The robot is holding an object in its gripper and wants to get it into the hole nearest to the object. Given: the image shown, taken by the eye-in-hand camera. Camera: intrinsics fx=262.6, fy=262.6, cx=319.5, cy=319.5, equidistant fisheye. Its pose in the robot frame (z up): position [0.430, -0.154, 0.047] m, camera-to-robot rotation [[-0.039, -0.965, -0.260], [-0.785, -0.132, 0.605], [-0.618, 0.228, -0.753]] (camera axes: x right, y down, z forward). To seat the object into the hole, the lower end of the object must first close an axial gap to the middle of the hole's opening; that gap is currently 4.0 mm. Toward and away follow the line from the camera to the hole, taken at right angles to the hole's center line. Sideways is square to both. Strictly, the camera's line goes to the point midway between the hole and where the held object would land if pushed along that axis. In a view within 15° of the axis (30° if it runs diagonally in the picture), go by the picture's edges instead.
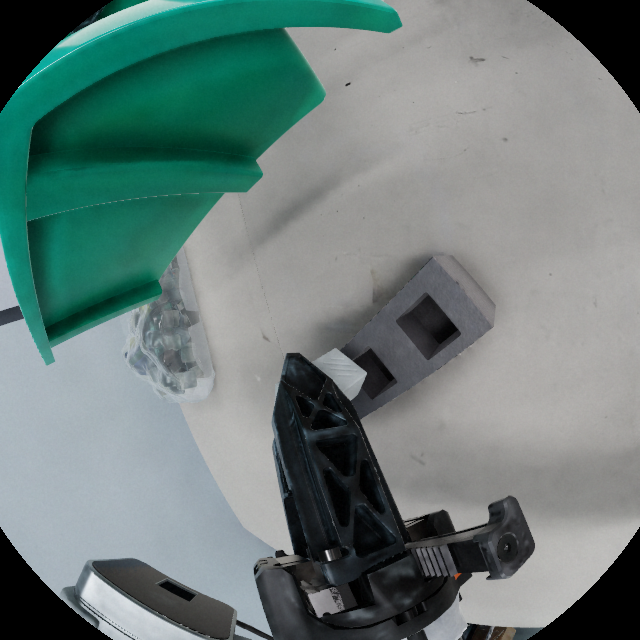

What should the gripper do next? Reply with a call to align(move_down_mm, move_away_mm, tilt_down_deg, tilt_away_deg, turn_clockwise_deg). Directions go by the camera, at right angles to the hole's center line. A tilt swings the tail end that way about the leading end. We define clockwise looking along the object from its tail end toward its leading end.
align(7.4, -6.8, 0, -11, 20)
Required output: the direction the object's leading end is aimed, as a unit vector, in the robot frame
[0.14, -0.13, -0.98]
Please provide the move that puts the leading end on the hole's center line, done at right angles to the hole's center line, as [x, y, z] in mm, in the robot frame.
[-0.4, -10.0, 0.0]
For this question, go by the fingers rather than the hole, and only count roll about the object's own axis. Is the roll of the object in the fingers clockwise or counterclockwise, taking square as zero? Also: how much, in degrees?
counterclockwise, 6°
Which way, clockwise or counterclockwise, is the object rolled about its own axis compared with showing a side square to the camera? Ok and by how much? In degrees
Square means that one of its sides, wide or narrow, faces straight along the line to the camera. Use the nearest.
counterclockwise, 23°
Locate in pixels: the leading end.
(347, 371)
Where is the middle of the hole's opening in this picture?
(370, 373)
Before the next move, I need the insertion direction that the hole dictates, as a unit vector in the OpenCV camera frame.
[0.62, -0.23, 0.75]
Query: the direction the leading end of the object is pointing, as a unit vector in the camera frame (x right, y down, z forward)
[0.70, -0.34, 0.62]
